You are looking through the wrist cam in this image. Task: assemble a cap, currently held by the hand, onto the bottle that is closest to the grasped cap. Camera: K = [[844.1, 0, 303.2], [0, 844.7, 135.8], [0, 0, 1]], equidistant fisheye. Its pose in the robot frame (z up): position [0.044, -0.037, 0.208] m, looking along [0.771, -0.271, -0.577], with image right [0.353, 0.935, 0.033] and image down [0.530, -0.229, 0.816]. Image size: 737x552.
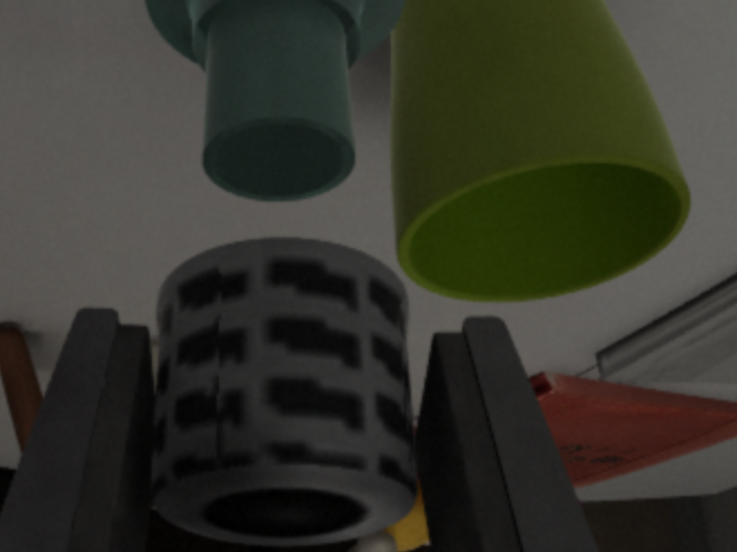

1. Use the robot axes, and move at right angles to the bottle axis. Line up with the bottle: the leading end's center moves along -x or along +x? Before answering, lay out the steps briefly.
Move right ≈ -0.1 mm, along [0.37, 0.93, 0.00]
Move to the far side ≈ 6.8 mm, along [0.93, -0.37, 0.00]
x: -0.1 × 0.37 + 6.8 × 0.93 = 6.3 mm
Final answer: +x
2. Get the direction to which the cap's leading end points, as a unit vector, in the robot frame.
[0.14, -0.04, -0.99]
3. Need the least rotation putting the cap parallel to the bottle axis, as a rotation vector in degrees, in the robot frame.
[2, 8, 0]
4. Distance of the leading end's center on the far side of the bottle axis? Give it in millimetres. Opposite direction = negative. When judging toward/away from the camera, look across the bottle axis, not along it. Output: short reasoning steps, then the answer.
Leading end at (282, 311), bottle at (278, 162)
Gap along the axis ≈ 24.0 mm
Pushed straight on, it lands at (278, 132)
Its miss has a component of 30.4 px to the near side
Scale that way ≈ 4.46 px/mm
Offset = 30.4 / 4.46 = 6.8 mm
Final answer: -6.8
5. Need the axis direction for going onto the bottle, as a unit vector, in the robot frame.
[0.00, 0.00, -1.00]
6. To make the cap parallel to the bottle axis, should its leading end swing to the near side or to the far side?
Near side
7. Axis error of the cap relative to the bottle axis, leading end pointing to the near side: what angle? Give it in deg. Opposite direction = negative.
-8
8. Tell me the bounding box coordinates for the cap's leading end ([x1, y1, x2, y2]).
[157, 236, 407, 369]
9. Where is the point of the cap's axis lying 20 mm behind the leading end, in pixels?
(284, 484)
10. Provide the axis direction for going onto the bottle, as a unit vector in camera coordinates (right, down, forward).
[-0.03, -0.82, 0.58]
